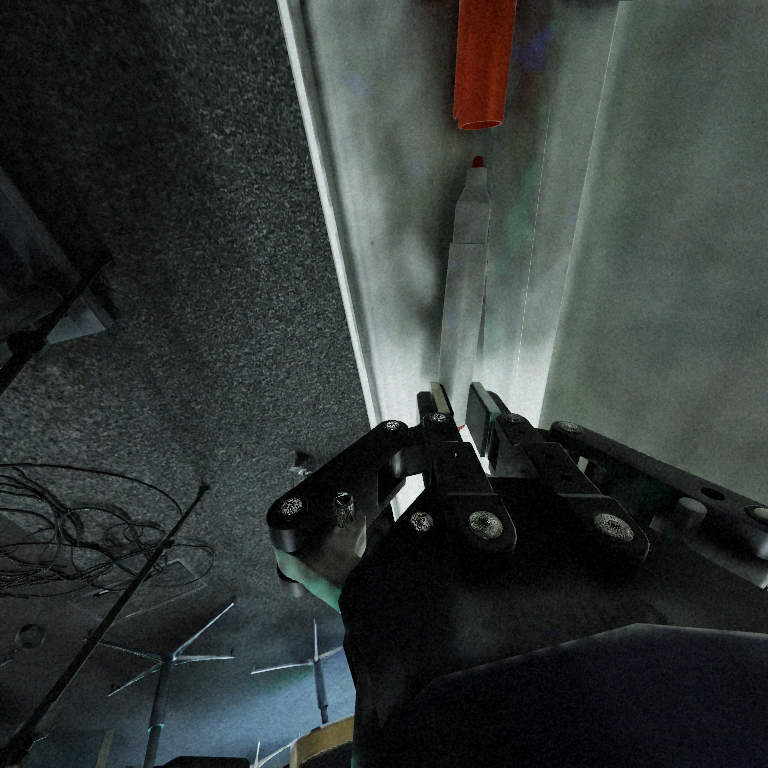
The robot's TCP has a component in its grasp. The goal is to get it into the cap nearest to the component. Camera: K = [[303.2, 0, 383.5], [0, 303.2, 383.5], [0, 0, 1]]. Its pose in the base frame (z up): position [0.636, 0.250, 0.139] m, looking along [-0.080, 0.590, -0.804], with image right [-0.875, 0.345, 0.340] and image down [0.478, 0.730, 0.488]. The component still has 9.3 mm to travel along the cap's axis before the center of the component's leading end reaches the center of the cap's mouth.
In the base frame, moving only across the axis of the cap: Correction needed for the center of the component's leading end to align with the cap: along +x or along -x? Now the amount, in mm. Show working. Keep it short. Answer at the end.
Move right ≈ -0.4 mm, along [-0.79, 0.26, 0.56]
Move farther from the camera ≈ 2.0 mm, along [-0.53, 0.19, -0.83]
x: -0.4 × -0.79 + 2.0 × -0.53 = -0.7 mm
Final answer: 0.7 mm -x

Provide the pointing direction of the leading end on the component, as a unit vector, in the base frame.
[-0.39, -0.92, -0.09]

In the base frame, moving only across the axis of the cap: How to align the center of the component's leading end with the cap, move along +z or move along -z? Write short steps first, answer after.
Move right ≈ -0.4 mm, along [-0.79, 0.26, 0.56]
Move farther from the camera ≈ 2.0 mm, along [-0.53, 0.19, -0.83]
z: -0.4 × 0.56 + 2.0 × -0.83 = -1.9 mm
Final answer: -z

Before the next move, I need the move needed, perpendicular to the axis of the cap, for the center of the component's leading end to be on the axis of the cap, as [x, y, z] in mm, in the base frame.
[-0.8, 0.3, -1.9]

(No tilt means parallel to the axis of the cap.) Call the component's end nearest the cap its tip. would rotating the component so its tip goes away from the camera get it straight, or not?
no

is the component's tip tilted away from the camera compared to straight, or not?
yes

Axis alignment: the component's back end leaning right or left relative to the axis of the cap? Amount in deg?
1° left

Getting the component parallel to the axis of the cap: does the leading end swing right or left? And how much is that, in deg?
1° left
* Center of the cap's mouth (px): (480, 125)
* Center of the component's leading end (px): (478, 155)
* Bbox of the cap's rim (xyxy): [460, 121, 500, 129]
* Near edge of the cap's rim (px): (480, 121)
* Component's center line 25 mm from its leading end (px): (470, 229)
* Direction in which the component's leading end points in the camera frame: [-0.01, -0.90, -0.44]
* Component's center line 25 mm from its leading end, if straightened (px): (471, 229)
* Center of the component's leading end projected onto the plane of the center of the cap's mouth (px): (481, 124)
